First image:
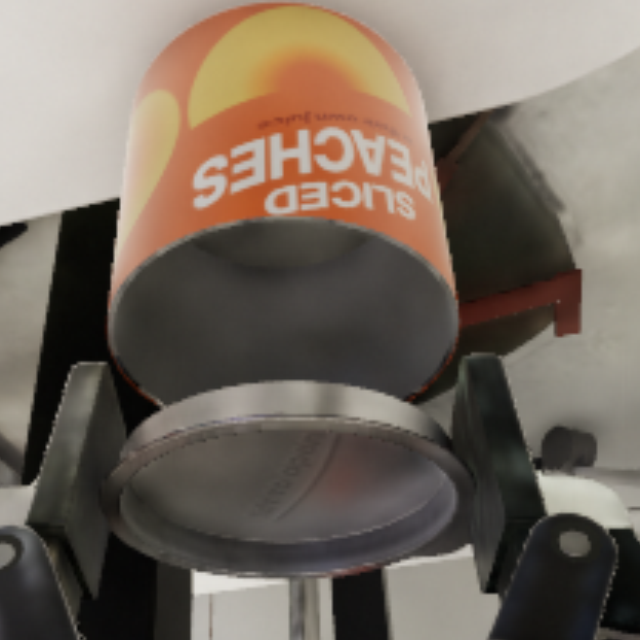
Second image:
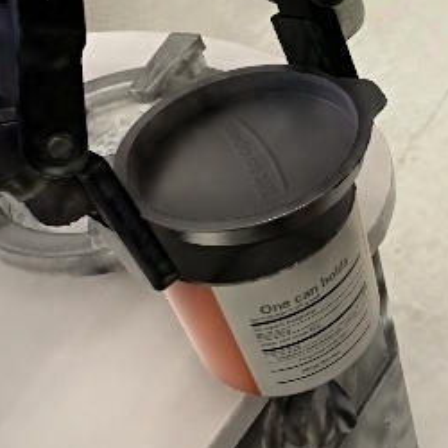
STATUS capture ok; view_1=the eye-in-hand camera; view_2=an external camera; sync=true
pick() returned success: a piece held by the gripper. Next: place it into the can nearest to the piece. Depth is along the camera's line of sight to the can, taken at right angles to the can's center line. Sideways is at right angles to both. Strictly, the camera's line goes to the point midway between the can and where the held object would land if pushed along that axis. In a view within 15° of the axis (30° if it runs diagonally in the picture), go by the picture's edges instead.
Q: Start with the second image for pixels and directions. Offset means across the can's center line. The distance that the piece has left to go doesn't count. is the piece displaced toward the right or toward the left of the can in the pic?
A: toward the right

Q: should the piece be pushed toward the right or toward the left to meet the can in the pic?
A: toward the left

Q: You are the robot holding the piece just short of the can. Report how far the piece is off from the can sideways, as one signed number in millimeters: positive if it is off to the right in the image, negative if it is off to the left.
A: +4.8 mm

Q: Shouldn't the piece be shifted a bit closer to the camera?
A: No

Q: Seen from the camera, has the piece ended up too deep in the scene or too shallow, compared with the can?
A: Too shallow
